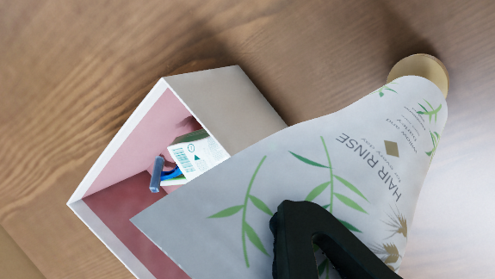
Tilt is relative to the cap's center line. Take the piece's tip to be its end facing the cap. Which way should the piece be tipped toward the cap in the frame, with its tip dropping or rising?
dropping
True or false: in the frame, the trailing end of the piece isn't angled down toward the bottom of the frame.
False
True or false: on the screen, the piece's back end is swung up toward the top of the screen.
False
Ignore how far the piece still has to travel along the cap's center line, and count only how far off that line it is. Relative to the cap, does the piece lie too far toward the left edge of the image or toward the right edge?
It lies too far toward the right edge.
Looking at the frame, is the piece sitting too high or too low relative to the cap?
Too low
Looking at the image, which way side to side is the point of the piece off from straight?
Right
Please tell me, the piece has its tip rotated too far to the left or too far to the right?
Too far to the right.
